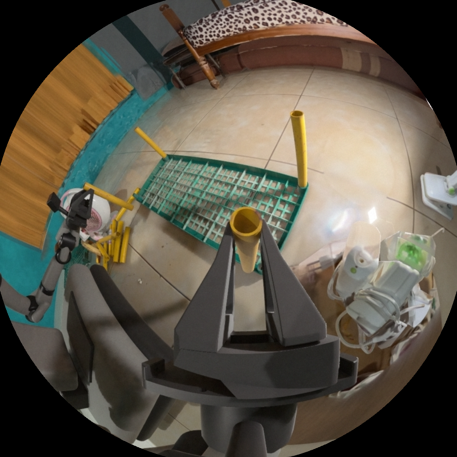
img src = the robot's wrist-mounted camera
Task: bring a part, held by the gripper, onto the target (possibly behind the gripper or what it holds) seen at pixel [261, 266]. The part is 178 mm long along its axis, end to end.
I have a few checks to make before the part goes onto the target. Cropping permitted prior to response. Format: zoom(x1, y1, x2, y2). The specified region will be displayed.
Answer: zoom(200, 210, 300, 310)
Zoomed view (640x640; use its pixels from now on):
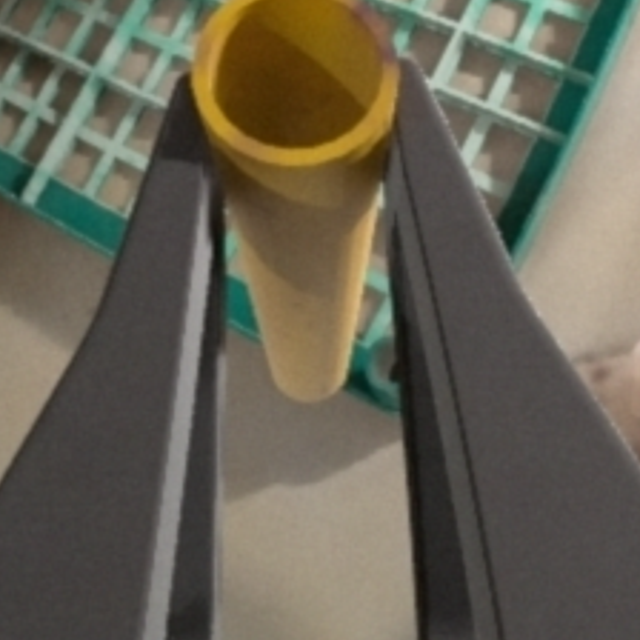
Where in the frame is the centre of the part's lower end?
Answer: [309, 364]
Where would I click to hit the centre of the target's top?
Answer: [391, 362]
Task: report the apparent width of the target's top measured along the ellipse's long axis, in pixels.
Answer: 56 px
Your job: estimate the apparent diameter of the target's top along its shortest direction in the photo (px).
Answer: 54 px
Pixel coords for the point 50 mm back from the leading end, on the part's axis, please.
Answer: [307, 328]
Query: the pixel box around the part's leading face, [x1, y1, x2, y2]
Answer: [271, 327, 347, 402]
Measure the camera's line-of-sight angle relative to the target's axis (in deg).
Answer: 14 degrees
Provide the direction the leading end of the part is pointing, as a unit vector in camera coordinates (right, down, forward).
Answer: [0.12, 0.38, 0.92]
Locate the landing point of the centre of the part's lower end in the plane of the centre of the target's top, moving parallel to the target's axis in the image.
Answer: [335, 376]
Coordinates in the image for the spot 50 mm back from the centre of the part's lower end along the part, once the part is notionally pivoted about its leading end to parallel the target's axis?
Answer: [244, 336]
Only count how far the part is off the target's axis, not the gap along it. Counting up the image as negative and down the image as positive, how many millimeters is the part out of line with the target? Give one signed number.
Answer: +2.6 mm
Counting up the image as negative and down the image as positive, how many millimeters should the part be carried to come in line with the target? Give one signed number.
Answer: -2.6 mm
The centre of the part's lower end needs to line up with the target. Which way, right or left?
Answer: right
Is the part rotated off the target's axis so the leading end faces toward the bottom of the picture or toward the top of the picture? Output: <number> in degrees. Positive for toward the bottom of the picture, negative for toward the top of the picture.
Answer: +1
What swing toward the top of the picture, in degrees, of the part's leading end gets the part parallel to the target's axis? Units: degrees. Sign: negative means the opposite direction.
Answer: +1
